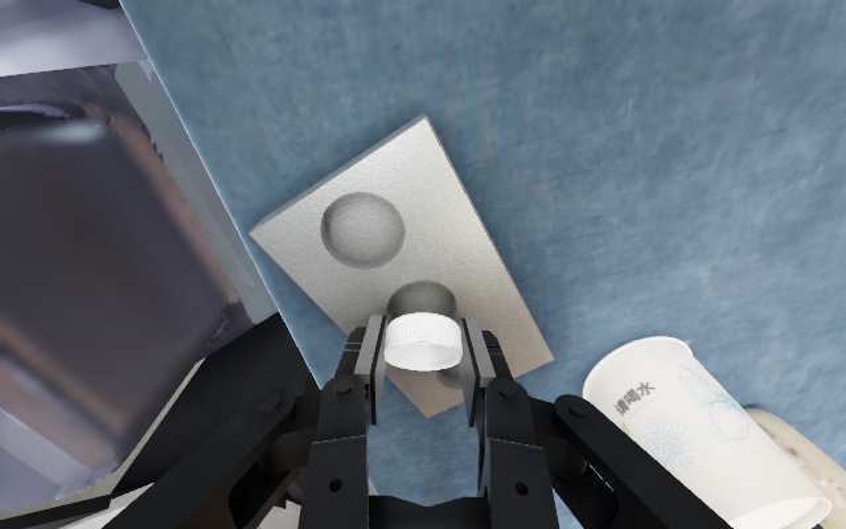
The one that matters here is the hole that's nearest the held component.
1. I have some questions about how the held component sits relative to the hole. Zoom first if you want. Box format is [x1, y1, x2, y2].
[340, 250, 480, 390]
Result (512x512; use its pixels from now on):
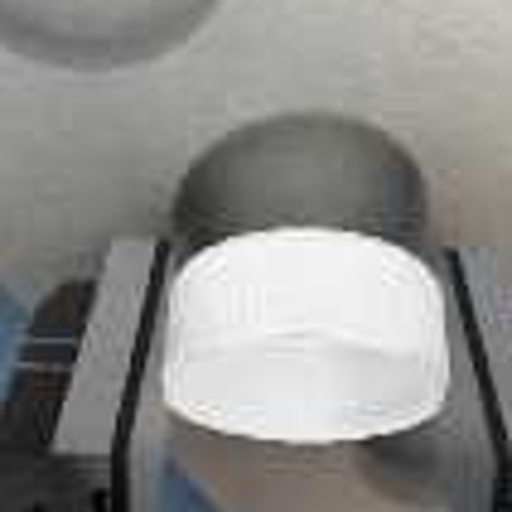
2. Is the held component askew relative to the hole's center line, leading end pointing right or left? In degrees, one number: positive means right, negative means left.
+8
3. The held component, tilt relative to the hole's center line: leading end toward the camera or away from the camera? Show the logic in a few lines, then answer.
If it were straight, the held component would be seen about 40° from end-on
It's seen about 64° from end-on
Its back end leans 64 - 40 = 24° away from the camera, so its leading end points toward the camera
So: toward
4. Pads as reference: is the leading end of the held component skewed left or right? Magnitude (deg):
0 deg
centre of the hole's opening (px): (300, 221)
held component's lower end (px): (306, 284)
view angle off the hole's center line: 37 deg
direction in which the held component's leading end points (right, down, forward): [0.01, -0.80, 0.60]
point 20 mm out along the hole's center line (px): (317, 329)
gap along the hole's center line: 12.2 mm
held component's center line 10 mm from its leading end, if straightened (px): (314, 343)
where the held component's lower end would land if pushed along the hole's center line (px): (297, 221)
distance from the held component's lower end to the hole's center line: 0.5 mm
